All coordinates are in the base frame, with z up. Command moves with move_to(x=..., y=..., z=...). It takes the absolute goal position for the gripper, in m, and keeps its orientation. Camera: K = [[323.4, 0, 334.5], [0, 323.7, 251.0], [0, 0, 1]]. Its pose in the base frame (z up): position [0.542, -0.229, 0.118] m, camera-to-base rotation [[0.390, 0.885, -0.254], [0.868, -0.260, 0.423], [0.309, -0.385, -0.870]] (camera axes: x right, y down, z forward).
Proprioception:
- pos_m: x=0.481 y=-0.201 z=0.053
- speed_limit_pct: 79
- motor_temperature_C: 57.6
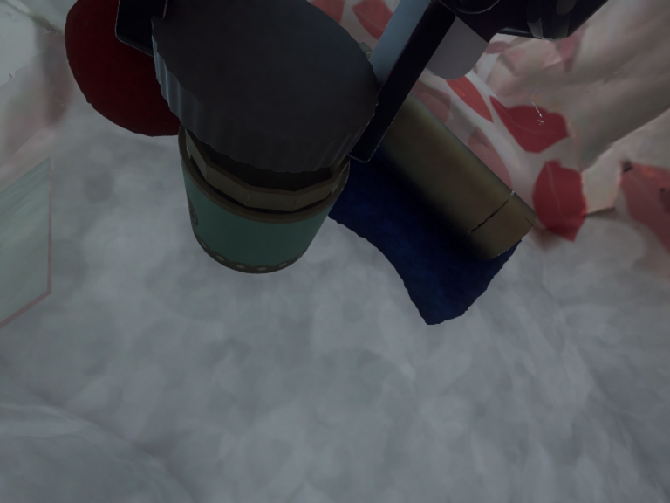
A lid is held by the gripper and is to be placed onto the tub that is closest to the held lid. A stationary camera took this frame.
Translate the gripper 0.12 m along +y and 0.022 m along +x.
move_to(x=0.503, y=-0.081, z=0.053)

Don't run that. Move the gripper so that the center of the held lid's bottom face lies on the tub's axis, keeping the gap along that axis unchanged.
move_to(x=0.486, y=-0.201, z=0.053)
